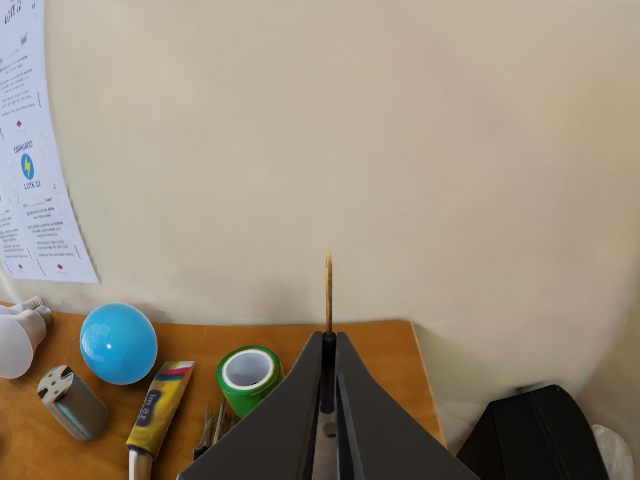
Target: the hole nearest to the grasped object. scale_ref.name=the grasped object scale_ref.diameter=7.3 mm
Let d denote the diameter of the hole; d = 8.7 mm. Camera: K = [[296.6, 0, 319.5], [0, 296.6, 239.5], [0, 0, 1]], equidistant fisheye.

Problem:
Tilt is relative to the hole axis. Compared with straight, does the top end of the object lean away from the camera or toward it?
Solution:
away
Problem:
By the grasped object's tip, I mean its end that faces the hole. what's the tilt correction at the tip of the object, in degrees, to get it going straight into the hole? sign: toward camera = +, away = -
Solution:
-3.8°
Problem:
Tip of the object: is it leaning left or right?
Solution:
Left.
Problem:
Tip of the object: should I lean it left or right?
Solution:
Right.
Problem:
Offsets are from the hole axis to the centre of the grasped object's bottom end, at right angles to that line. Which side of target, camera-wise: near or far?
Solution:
Far.
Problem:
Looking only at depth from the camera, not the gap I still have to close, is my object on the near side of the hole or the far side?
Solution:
It's on the far side.
